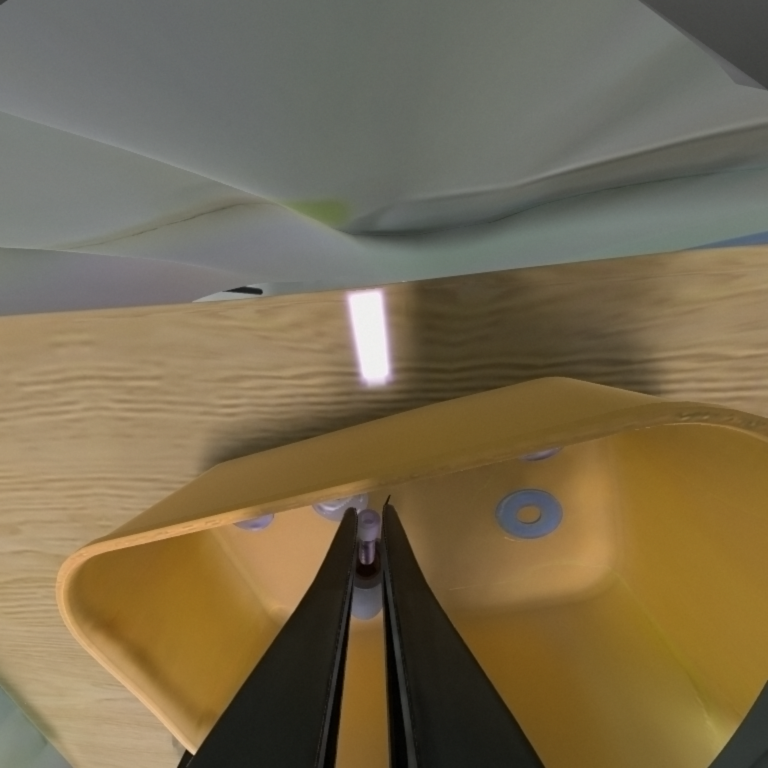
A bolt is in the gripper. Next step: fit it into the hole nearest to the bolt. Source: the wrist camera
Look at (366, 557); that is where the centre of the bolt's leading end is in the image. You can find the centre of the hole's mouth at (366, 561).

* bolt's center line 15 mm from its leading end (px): (367, 532)
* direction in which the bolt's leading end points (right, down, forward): [-0.05, 0.93, 0.36]
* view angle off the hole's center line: 24.8°
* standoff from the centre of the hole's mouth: 3.4 mm
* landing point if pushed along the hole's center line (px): (366, 561)
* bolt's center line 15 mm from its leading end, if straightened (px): (367, 537)
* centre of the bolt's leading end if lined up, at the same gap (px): (366, 557)
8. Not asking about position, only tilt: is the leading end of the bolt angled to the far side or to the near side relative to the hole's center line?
near side
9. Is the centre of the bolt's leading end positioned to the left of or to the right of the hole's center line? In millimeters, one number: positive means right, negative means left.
0.1
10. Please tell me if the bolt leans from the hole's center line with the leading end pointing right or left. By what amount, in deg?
0.3° left
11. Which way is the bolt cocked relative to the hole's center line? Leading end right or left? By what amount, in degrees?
0.3° left
